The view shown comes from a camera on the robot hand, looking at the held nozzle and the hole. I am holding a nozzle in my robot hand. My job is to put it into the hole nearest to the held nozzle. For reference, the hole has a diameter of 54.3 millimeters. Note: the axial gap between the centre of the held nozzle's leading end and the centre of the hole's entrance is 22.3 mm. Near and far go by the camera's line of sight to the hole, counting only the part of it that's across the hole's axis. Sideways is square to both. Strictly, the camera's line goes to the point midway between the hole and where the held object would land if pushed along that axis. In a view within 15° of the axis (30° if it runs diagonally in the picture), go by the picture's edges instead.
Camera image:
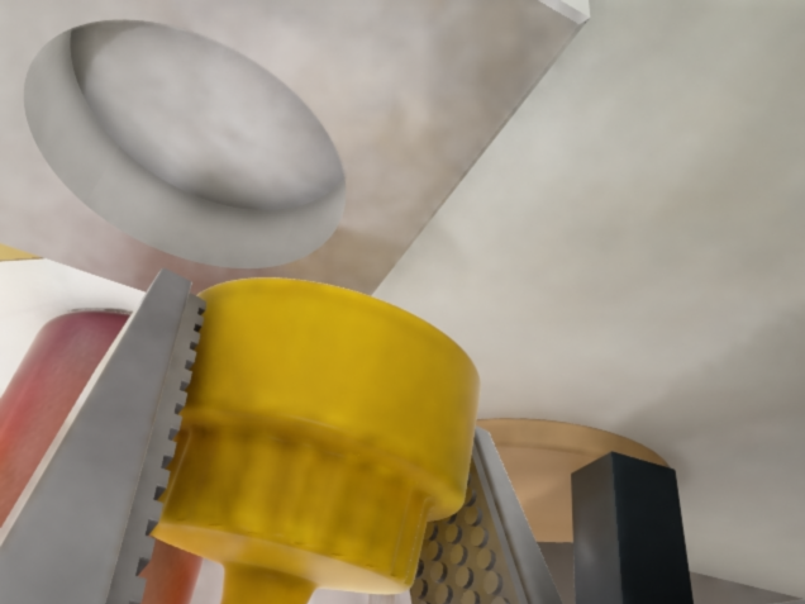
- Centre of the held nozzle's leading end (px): (332, 362)
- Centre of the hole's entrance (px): (191, 169)
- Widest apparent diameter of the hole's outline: 346 px
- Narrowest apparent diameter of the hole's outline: 212 px
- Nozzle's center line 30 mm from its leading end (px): (283, 534)
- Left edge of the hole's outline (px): (24, 110)
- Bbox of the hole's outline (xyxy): [24, 19, 345, 268]
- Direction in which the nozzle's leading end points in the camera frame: [0.19, -0.84, 0.51]
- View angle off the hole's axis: 49°
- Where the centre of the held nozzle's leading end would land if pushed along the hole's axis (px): (354, 266)
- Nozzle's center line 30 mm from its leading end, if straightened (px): (294, 534)
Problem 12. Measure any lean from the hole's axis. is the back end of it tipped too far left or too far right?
left
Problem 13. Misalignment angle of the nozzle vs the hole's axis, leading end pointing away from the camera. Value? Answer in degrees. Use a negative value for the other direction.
-5
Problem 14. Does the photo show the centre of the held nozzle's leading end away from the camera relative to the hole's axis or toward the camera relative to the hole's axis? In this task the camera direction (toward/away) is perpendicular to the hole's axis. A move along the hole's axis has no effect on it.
Away
